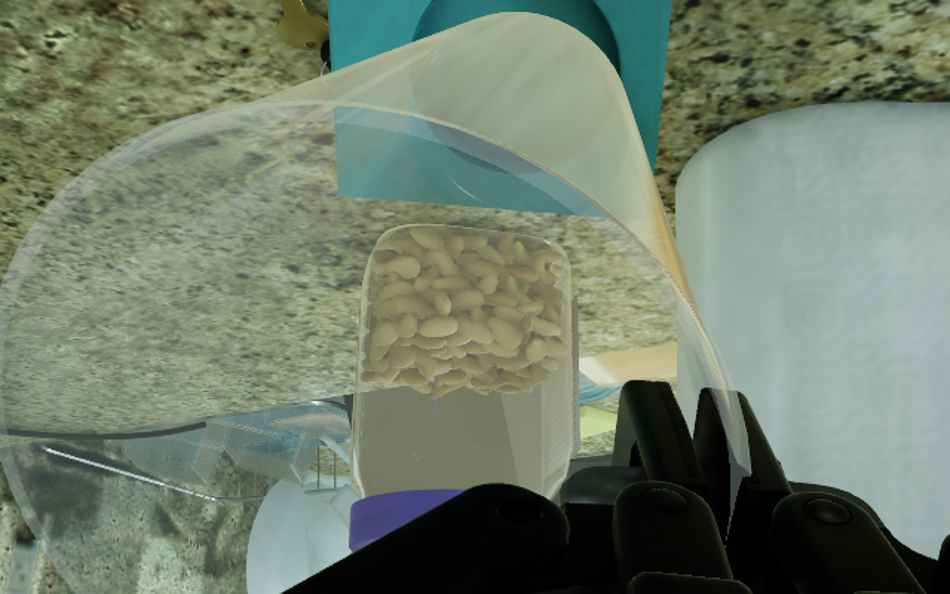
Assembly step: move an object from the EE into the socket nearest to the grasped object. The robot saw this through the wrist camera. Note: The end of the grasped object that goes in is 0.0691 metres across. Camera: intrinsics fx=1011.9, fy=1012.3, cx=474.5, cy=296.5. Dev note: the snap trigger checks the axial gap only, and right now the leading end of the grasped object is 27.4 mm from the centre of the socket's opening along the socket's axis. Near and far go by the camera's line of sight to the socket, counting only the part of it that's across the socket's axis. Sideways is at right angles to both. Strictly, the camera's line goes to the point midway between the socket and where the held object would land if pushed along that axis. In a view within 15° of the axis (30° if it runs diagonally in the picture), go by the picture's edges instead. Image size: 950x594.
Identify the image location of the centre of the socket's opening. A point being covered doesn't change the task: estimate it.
[512, 73]

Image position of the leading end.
[519, 120]

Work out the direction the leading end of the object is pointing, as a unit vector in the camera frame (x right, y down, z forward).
[0.17, -0.44, 0.88]

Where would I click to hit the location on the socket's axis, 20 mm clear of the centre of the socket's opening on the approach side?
[503, 91]

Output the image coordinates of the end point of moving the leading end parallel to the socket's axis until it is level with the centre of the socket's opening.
[530, 94]

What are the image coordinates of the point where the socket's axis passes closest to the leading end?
[499, 98]

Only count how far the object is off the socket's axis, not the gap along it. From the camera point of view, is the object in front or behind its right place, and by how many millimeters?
Behind, 3 mm

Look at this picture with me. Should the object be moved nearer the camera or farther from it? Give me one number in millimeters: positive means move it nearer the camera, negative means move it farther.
+3 mm

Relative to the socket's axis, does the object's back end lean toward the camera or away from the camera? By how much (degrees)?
Toward, 1°

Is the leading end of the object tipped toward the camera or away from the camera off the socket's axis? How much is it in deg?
Away, 1°

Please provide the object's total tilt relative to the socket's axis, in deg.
1°
